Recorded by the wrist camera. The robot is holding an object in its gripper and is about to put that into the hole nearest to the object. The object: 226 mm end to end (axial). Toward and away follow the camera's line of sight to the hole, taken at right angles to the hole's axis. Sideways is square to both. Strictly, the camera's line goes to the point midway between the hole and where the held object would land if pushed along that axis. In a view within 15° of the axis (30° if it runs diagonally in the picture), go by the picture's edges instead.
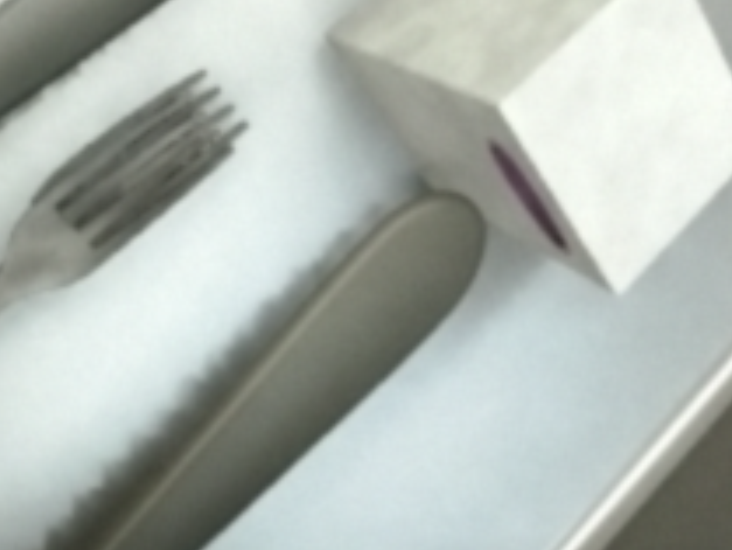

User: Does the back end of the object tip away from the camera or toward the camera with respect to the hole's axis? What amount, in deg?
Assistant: Away, 1°
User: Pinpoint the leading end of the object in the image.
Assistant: (476,205)
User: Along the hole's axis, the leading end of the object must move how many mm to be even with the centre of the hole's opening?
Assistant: 7 mm
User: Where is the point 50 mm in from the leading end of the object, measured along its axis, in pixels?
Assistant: (212,468)
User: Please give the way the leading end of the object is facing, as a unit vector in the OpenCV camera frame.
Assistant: [0.69, -0.65, 0.31]
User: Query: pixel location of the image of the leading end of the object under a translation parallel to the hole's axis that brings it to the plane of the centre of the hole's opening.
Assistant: (508,175)
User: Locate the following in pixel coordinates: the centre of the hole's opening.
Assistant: (528,197)
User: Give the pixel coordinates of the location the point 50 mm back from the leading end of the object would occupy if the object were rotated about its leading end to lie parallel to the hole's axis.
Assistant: (207,463)
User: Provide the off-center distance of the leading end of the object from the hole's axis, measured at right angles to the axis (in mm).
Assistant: 4 mm
